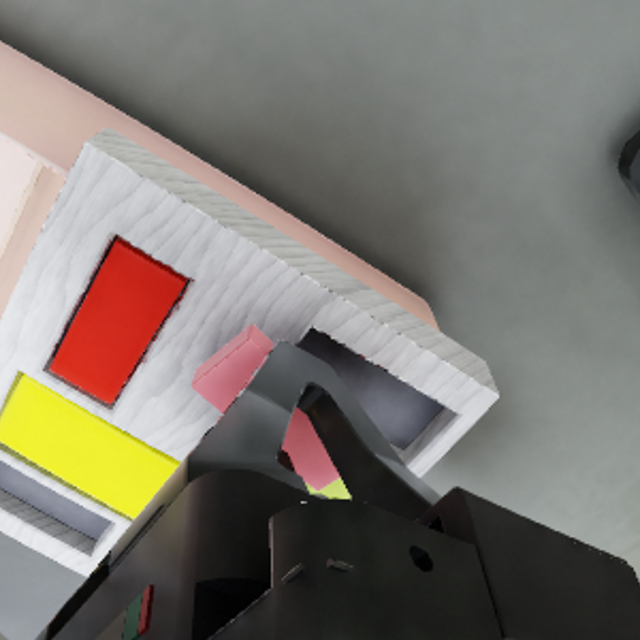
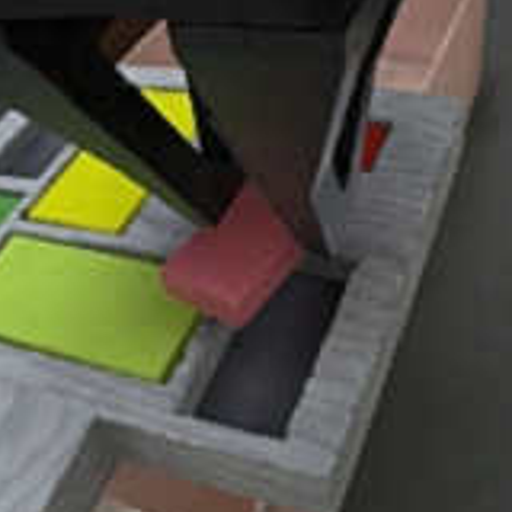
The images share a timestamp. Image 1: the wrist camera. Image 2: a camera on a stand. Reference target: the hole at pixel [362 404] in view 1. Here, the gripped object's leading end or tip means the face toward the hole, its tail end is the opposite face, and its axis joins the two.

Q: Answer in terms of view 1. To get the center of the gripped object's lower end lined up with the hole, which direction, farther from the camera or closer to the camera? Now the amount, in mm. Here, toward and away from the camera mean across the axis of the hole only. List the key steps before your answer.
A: View 1: leading end at x=287, y=403, hole at x=362, y=404
View 2: leading end at x=266, y=242, hole at x=271, y=328
Let g be the gap along the axis, d the offset away from view 1's camera, and s the offset to the right in view 1
s ≈ -18.3 mm
In view 1 it looks -1.7 mm out along the axis: 0.58 g + 0.81 d + 0.08 s = -1.7
In view 2 it looks 2.5 mm across the axis (right is positive): -1.0 d + 0.09 s = 2.5
Solving: g = 5.4 mm, d = -4.1 mm
So: 4.1 mm farther

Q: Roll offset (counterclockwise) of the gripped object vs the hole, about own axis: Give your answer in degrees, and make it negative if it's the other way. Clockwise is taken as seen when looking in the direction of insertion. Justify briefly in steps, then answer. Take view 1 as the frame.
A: Across its leading end, its midline runs from x=222, y=345 to x=346, y=454
Matched to the hole, that would run from x=209, y=360 to x=360, y=443
So it's rolled about 14° clockwise
So: -14

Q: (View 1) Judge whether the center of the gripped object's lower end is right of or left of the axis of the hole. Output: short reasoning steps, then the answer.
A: Leading end at x=287, y=403, hole at x=362, y=404
Gap along the axis ≈ 5.3 mm
Pushed straight in, it lands at x=288, y=391
Its miss has a component of 74.3 px left
Scale that way ≈ 4.07 px/mm
Offset = 74.3 / 4.07 = 18.3 mm
So: Left
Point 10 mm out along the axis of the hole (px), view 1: x=365, y=428
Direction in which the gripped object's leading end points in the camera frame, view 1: [0.07, -0.44, 0.90]
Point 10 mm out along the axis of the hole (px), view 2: x=263, y=294
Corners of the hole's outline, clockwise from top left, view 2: x=261, y=239, x=360, y=256, x=283, y=440, x=170, y=411
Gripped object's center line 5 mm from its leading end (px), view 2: x=262, y=224
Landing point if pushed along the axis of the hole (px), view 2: x=269, y=260
